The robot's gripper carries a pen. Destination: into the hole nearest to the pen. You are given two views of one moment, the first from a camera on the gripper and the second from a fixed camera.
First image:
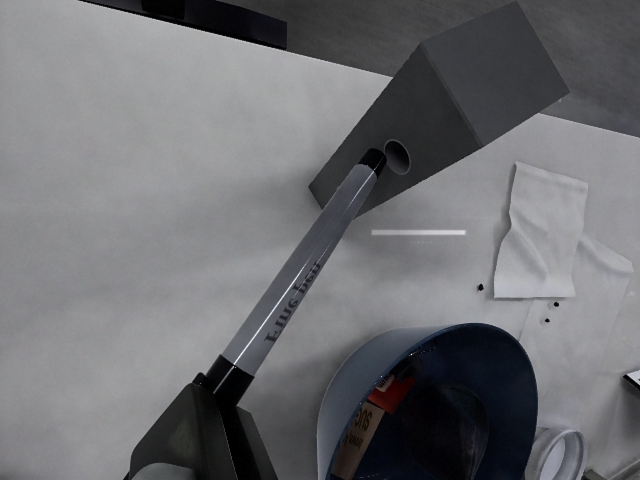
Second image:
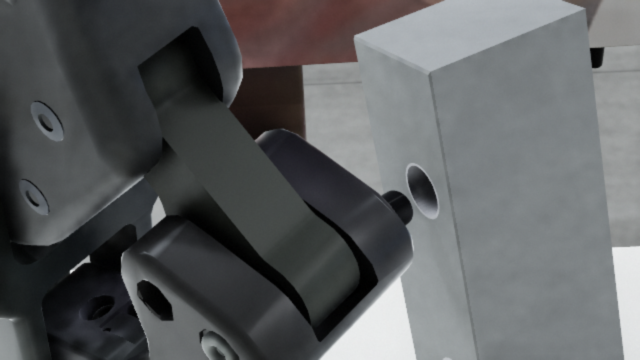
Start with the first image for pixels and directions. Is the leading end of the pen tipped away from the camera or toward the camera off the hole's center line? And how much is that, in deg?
away, 7°

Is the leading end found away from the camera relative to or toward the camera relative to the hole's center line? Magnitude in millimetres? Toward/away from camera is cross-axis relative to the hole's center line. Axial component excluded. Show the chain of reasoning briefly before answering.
The first image: leading end at (376, 156), hole at (396, 157)
The second image: leading end at (399, 206), hole at (422, 191)
Let g be the gap along the axis, d the offset away from the first image's camera, and s the offset downward in the first image
s ≈ -3.9 mm
In the first image it looks 6.1 mm out along the axis: 0.8 g + 0.6 d + 0.01 s = 6.1
In the second image it looks 1.1 mm across the axis (down is positive): 0.8 d + 0.61 s = 1.1
Solving: g = 4.4 mm, d = 4.3 mm
So: away, 4.3 mm

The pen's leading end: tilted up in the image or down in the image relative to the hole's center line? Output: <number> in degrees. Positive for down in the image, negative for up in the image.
-22
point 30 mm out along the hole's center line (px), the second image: (310, 240)
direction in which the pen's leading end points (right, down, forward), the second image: [0.62, -0.40, 0.67]
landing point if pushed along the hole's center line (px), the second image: (415, 199)
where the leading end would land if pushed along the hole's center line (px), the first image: (385, 151)

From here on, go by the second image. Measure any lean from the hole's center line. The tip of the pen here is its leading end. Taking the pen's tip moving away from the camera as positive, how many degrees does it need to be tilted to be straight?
-22°

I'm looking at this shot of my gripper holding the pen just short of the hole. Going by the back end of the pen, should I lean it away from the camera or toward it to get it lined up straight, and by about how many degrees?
Away from the camera, 22°
